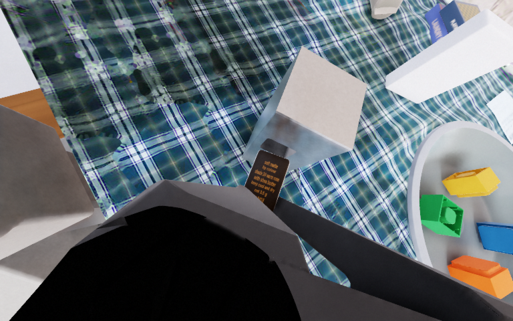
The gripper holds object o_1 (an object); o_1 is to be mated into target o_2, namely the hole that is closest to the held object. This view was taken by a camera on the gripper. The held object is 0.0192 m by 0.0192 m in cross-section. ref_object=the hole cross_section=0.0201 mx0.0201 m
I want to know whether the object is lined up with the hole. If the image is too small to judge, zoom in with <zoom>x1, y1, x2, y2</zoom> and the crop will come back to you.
<zoom>230, 100, 340, 210</zoom>
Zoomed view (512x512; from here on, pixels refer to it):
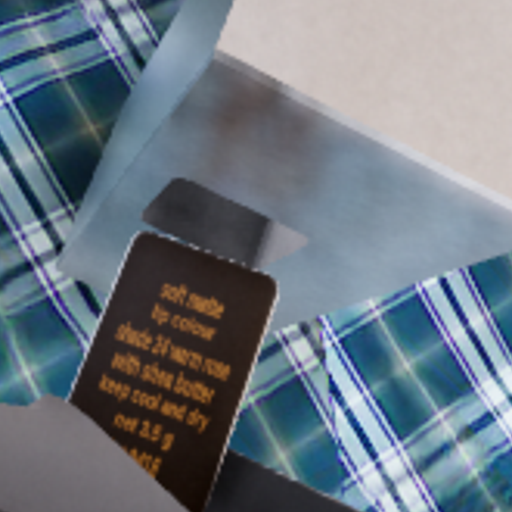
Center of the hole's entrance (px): (218, 228)
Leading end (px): (203, 270)
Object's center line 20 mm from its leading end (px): (150, 412)
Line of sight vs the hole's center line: 67°
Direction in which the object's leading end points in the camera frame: [0.36, -0.89, 0.27]
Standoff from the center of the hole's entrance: 7.9 mm
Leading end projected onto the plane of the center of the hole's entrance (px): (222, 218)
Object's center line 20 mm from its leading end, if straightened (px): (151, 412)
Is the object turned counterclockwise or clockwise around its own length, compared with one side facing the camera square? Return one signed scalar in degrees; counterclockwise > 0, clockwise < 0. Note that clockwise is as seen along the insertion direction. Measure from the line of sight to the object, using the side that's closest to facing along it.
0
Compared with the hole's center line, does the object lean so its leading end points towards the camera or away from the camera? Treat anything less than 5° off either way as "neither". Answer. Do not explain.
neither
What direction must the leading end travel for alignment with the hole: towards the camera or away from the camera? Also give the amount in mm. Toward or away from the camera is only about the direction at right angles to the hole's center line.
Away, 3.7 mm
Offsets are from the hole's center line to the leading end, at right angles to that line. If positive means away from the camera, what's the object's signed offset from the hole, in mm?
-3.7 mm
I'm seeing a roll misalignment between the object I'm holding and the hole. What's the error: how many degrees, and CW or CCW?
14° CCW
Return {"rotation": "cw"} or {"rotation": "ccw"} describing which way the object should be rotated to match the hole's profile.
{"rotation": "cw"}
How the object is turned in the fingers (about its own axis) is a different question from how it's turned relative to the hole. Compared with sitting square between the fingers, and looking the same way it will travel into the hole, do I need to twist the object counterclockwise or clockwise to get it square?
clockwise
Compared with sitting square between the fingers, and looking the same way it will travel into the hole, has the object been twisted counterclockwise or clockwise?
counterclockwise
